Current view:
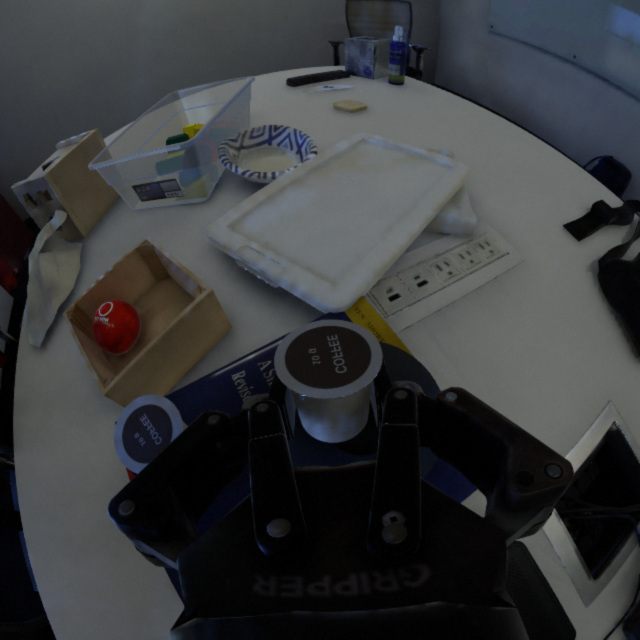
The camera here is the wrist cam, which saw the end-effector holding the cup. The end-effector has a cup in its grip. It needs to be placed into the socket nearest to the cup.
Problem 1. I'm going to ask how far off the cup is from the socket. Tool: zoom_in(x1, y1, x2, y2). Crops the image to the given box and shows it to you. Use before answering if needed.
zoom_in(240, 310, 470, 540)
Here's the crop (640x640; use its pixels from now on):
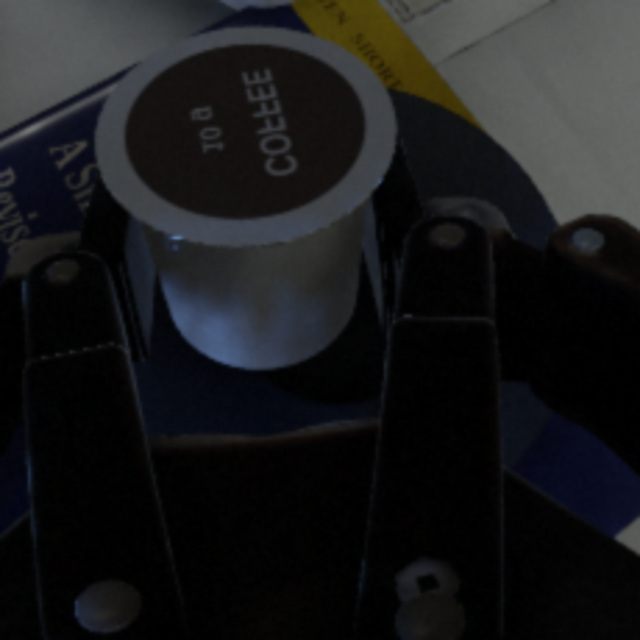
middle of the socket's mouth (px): (339, 296)
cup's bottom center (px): (262, 288)
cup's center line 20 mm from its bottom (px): (255, 227)
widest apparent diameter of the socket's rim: 217 px
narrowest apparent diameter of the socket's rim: 208 px
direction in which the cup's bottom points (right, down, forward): [0.09, 0.77, 0.63]
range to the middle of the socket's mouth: 18.1 cm
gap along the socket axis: 7 mm
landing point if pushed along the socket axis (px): (262, 297)
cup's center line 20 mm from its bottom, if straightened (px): (260, 259)
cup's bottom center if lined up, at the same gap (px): (341, 288)

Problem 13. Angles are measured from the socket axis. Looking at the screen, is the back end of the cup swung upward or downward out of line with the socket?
upward

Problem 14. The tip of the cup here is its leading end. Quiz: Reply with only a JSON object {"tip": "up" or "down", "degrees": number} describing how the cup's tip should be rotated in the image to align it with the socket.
{"tip": "up", "degrees": 19}

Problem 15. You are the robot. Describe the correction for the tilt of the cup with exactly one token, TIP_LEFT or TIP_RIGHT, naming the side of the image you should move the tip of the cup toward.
TIP_LEFT

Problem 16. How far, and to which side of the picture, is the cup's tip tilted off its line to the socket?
2° to the right
